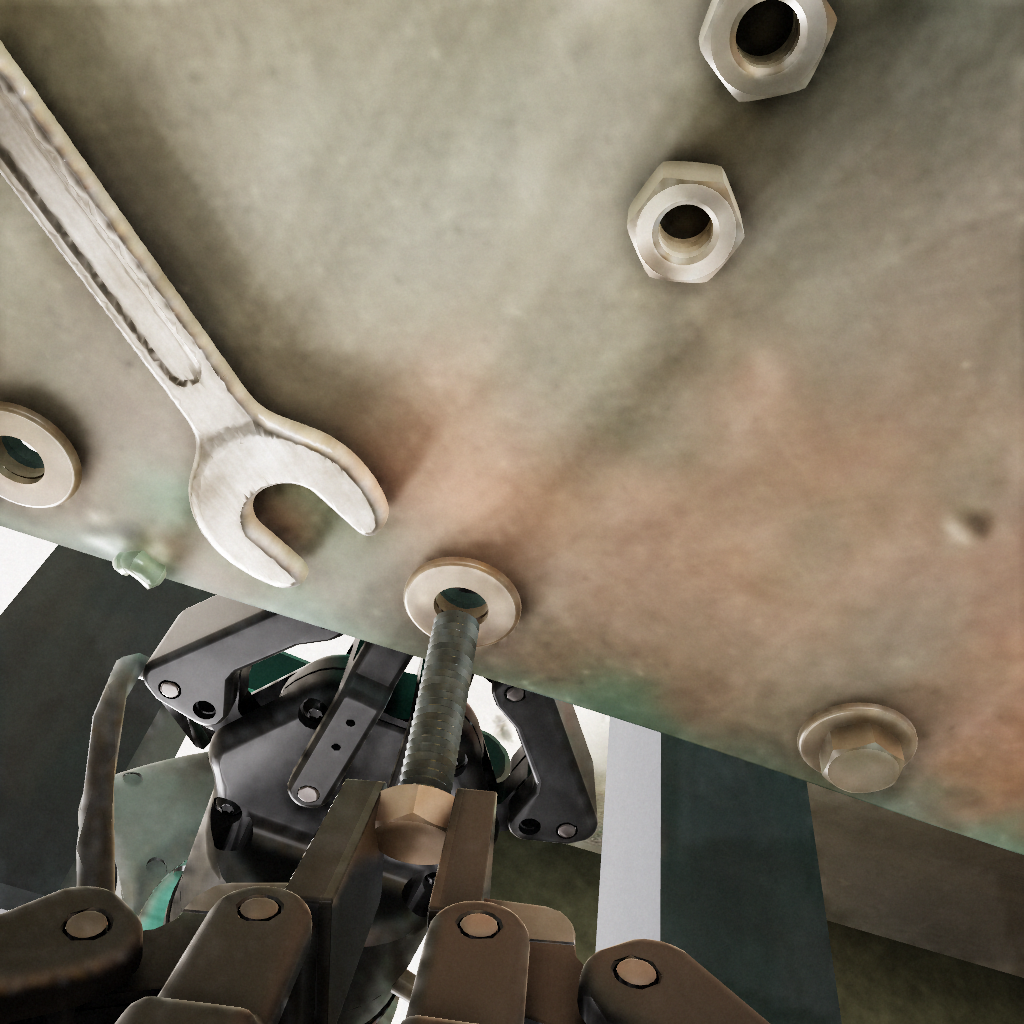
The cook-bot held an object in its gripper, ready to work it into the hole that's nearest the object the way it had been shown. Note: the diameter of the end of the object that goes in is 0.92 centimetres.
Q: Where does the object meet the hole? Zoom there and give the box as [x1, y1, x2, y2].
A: [280, 500, 570, 790]
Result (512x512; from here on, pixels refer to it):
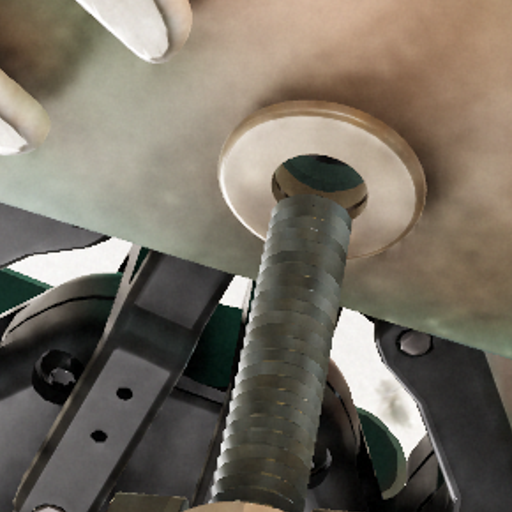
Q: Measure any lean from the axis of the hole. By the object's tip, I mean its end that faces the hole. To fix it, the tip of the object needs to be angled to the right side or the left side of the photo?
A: It needs to be angled to the right side.
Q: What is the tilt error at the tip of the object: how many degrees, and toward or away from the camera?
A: 5.1° toward the camera
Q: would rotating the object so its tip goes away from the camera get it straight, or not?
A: yes
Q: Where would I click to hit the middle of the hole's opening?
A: (319, 189)
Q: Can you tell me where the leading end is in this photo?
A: (312, 216)
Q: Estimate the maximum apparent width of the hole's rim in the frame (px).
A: 98 px
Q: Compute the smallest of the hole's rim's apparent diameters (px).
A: 71 px
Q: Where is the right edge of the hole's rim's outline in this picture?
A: (367, 201)
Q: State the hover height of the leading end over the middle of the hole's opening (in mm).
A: 5.1 mm
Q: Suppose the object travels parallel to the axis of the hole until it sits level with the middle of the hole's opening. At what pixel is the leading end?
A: (320, 185)
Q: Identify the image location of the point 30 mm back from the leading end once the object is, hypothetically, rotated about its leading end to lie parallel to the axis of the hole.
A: (257, 430)
